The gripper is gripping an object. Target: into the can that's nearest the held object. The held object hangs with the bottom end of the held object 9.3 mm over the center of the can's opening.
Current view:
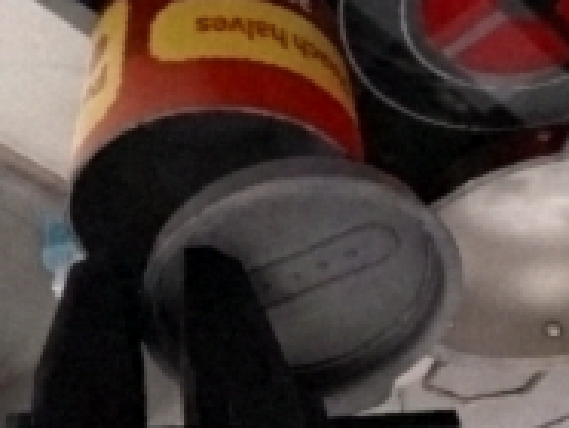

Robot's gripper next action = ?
Swing the object's tail end 6° left and 9° farther from the camera, pivoting on its leading end. Shift the object 15.1 mm left and 7.6 mm closer to the camera. Then slide it straight in.
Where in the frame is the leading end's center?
[291, 272]
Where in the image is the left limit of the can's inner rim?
[71, 224]
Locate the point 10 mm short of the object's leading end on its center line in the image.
[300, 306]
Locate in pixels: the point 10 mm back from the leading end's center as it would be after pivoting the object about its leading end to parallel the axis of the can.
[295, 312]
